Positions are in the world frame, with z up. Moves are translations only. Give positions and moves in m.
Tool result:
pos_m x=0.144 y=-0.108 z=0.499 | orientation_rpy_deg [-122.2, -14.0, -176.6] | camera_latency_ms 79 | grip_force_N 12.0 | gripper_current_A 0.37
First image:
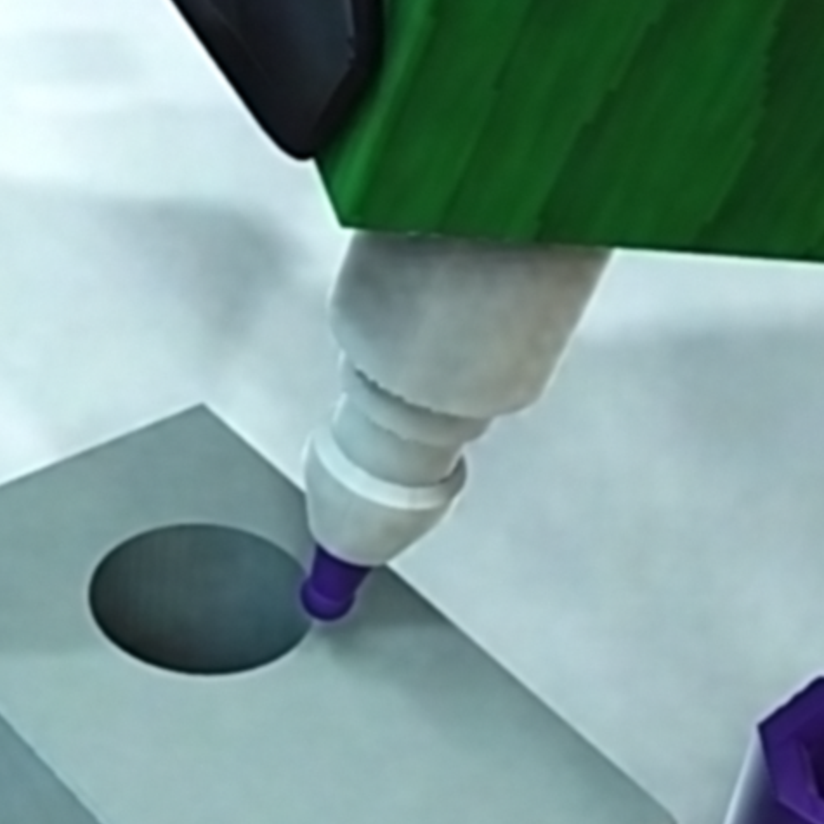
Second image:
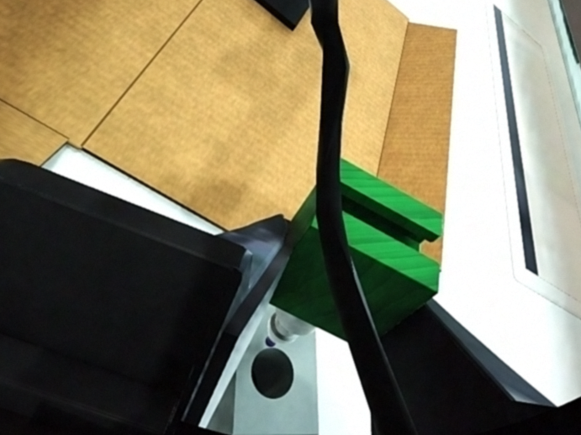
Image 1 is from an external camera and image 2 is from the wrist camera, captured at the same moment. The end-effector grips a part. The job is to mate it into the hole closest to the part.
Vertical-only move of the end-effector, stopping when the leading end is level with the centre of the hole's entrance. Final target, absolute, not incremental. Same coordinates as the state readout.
x=0.144 y=-0.108 z=0.496

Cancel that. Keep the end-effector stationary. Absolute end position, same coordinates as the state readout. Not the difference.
x=0.144 y=-0.108 z=0.499
